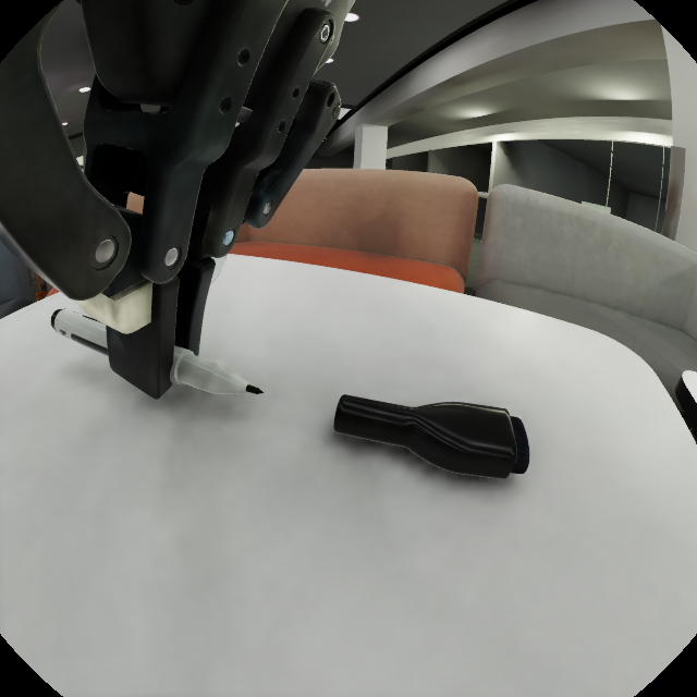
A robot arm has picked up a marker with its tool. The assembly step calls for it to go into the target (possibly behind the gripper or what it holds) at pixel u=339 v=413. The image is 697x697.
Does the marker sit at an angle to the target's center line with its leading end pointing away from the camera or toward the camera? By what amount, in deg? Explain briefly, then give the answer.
Leading end at (264, 393)
50 mm back along its center line: (130, 348)
If it were straight, that would be at (141, 358)
The difference has a component of 13.6 px toward the camera
At about 2.17 px/mm, that's 13.6 / 2.17 = 6.3 mm
Its back end leans asin(6.3 / 50) = 7° that way, so its leading end points away from the camera
Answer: Away, 7°

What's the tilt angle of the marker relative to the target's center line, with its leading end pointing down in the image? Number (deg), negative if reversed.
2

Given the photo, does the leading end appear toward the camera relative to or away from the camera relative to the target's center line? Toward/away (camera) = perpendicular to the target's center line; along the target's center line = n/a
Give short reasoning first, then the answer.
Leading end at (264, 393), target at (339, 413)
Gap along the axis ≈ 20.0 mm
Pushed straight in, it lands at (337, 410)
Its miss has a component of 2.7 px toward the camera
Scale that way ≈ 0.82 px/mm
Offset = 2.7 / 0.82 = 3.3 mm
Answer: Toward
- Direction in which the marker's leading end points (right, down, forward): [0.97, 0.23, -0.10]
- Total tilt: 8°
